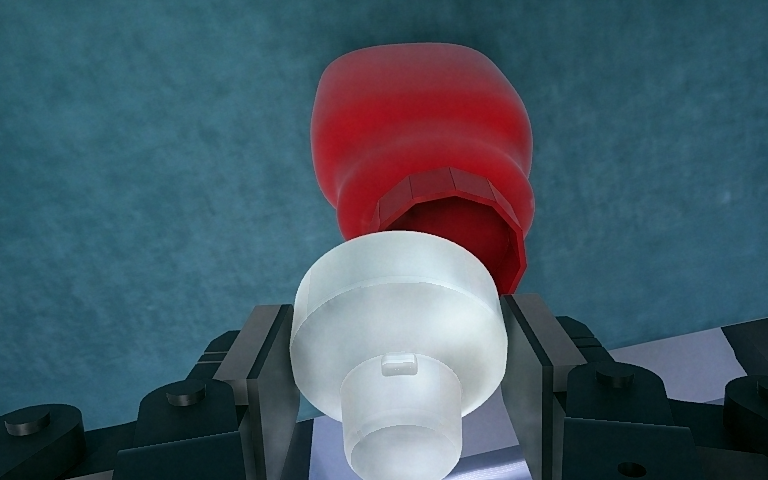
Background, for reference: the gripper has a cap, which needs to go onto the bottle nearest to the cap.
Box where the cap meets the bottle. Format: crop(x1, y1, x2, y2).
crop(200, 80, 600, 480)
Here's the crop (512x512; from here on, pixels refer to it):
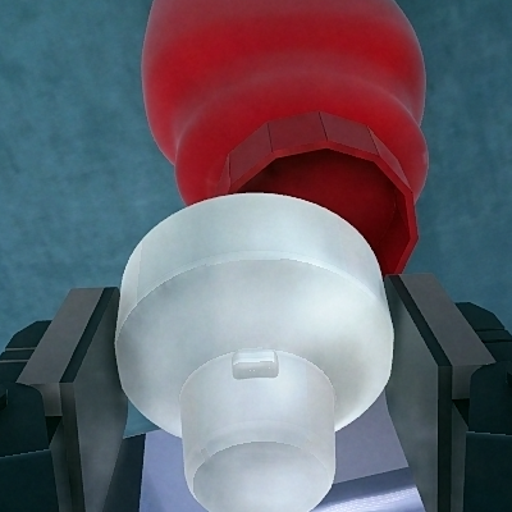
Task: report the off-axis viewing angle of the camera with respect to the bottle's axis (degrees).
30
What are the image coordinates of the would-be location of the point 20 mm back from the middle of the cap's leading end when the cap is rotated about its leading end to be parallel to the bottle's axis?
(258, 374)
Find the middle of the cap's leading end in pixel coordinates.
(251, 295)
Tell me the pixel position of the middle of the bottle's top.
(317, 235)
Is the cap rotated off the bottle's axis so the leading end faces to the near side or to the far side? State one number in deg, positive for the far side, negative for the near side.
-9
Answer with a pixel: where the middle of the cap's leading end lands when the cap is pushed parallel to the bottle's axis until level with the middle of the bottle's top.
(247, 248)
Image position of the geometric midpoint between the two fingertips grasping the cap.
(254, 355)
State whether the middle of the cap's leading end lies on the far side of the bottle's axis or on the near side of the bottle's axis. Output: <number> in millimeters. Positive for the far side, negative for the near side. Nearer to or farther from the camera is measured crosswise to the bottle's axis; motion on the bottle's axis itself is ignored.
0
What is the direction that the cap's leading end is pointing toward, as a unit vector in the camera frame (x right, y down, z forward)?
[-0.02, -0.60, 0.80]
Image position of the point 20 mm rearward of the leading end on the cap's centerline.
(256, 391)
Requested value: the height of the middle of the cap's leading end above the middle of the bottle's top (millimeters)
15
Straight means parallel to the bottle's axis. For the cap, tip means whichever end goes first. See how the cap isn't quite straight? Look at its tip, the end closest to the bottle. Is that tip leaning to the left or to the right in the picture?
Right
